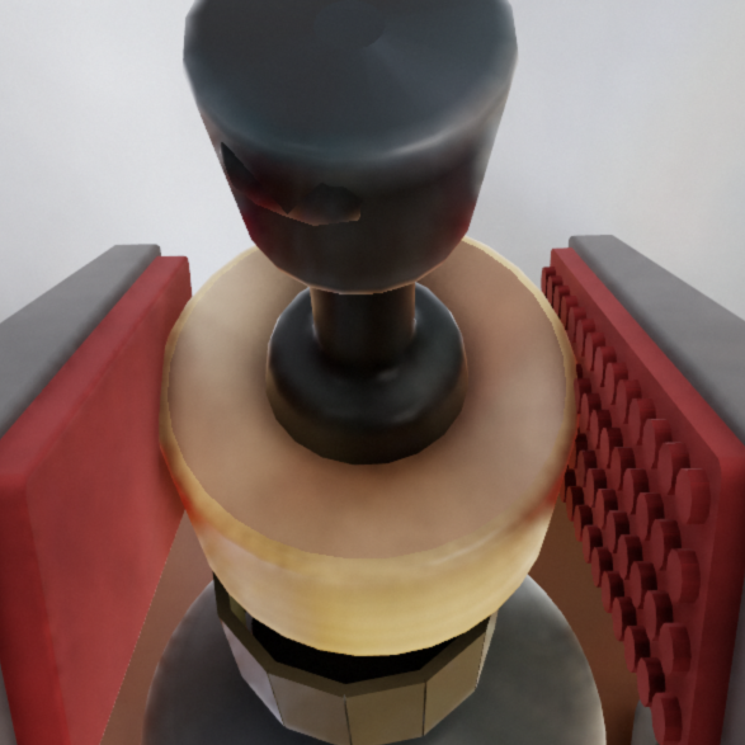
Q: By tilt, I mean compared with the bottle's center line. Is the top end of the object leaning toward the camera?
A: Yes
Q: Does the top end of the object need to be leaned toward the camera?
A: No
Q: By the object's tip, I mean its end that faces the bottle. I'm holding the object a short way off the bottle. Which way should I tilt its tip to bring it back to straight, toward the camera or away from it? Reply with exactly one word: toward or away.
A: toward
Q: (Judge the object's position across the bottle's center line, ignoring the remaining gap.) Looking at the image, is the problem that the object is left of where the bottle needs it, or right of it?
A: It's right of it.
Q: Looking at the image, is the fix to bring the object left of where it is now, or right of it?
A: The fix is to bring it left.
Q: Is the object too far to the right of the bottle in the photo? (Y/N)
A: Y
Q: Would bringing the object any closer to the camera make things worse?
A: No
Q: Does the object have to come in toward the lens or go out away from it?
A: in
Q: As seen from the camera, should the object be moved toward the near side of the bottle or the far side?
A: near
